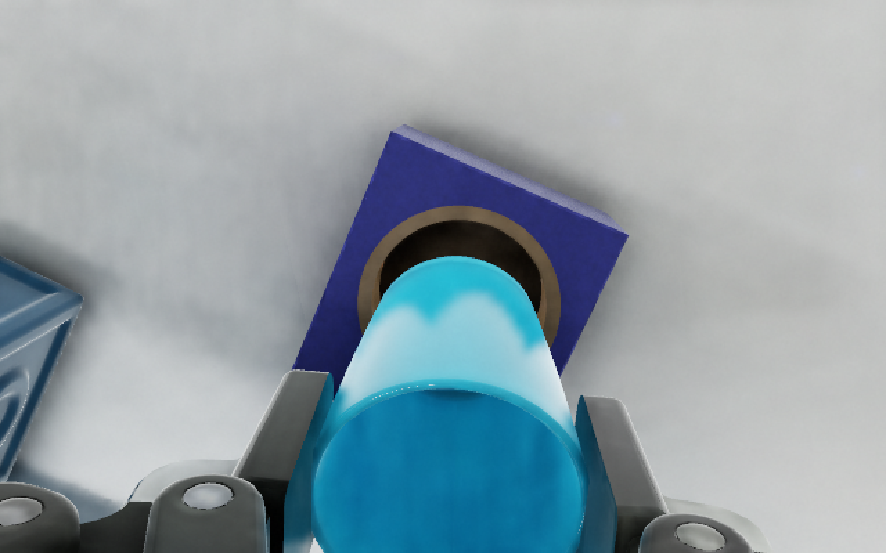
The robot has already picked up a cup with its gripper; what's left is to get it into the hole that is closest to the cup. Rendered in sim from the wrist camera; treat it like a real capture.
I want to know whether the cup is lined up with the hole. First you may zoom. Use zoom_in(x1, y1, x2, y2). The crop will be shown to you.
zoom_in(230, 20, 740, 530)
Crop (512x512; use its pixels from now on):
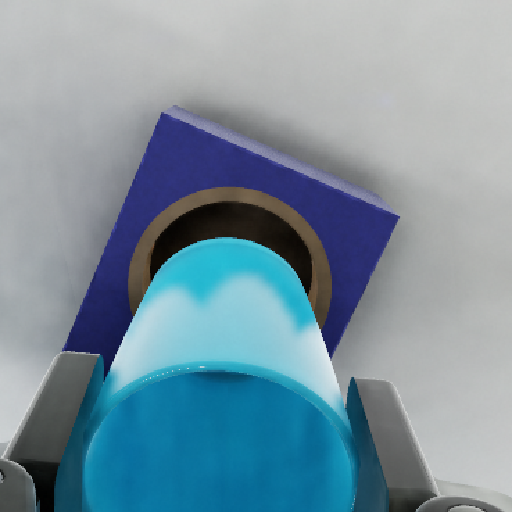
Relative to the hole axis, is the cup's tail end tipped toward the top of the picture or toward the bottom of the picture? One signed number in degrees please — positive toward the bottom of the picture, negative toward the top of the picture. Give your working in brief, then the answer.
Leading end at [226, 309]
50 mm back along its center line: [218, 472]
If it were straight, that would be at [218, 401]
The difference has a component of 74.5 px toward the bottom of the picture
At about 6.7 px/mm, that's 74.5 / 6.7 = 11.1 mm
Its tail end leans asin(11.1 / 50) = 13° that way, so its leading end points toward the top of the picture
Answer: 13
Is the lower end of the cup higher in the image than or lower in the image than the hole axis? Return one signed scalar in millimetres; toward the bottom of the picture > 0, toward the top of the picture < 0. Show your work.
Leading end at [226, 309], hole at [229, 288]
Gap along the axis ≈ 7.9 mm
Pushed straight in, it lands at [227, 299]
Its miss has a component of 11.1 px toward the bottom of the picture
Scale that way ≈ 4.87 px/mm
Offset = 11.1 / 4.87 = 2.3 mm
Answer: 2.3
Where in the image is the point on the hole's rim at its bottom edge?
[229, 371]
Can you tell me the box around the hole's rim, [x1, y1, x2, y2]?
[142, 202, 316, 371]
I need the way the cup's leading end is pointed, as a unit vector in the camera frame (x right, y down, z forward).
[0.04, -0.41, 0.91]
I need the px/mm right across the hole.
5.0
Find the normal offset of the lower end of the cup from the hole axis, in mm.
2.3 mm
